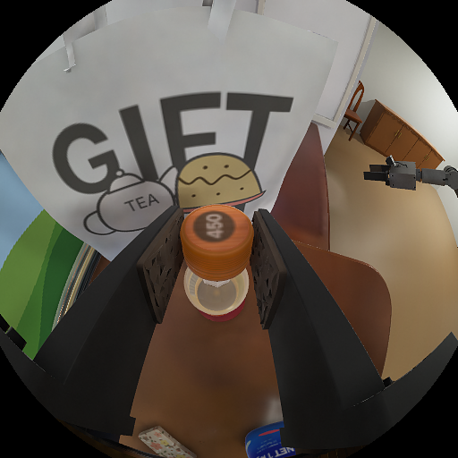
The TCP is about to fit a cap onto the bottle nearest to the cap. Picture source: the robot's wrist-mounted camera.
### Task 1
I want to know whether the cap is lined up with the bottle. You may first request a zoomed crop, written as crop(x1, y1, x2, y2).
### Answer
crop(150, 190, 270, 310)
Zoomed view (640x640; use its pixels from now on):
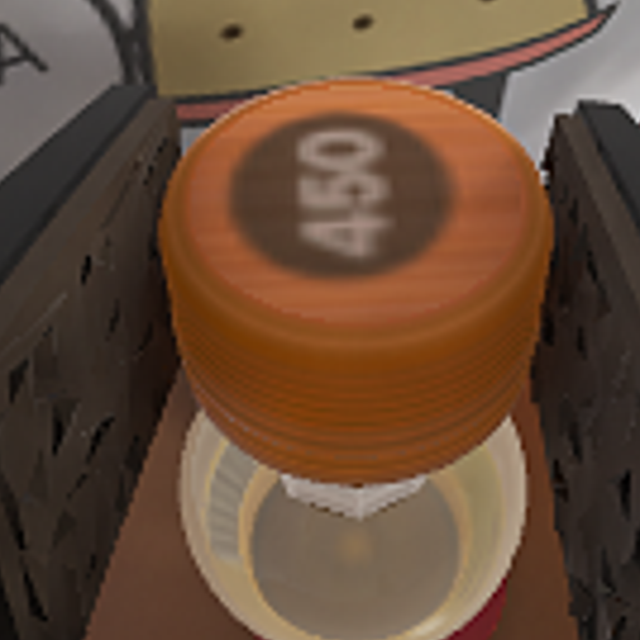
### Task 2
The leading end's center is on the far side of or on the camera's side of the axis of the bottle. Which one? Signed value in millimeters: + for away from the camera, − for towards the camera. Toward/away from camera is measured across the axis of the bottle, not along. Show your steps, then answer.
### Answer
Leading end at (357, 334), bottle at (350, 401)
Gap along the axis ≈ 38.9 mm
Pushed straight on, it lands at (357, 438)
Its miss has a component of 36.7 px towards the camera
Scale that way ≈ 7.28 px/mm
Offset = 36.7 / 7.28 = 5.0 mm
=> -5.0
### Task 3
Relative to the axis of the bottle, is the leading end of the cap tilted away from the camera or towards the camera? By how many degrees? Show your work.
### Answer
Leading end at (357, 334)
10 mm back along its center line: (356, 263)
If it were straight, that would be at (357, 291)
The difference has a component of 29.6 px away from the camera
At about 11.0 px/mm, that's 29.6 / 11.0 = 2.7 mm
Its tail end leans asin(2.7 / 10) = 16° that way, so its leading end points towards the camera
=> towards, 16°
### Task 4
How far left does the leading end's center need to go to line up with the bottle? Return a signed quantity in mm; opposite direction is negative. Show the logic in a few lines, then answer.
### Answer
Leading end at (357, 334), bottle at (350, 401)
Gap along the axis ≈ 38.9 mm
Pushed straight on, it lands at (357, 438)
Its miss has a component of 6.5 px right
Scale that way ≈ 7.66 px/mm
Offset = 6.5 / 7.66 = 0.8 mm
=> 0.8
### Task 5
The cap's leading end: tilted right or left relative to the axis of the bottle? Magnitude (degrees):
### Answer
0°
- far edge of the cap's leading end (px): (355, 209)
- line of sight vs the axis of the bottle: 16°
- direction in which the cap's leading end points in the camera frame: [-0.05, 0.69, 0.72]
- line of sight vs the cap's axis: 36°
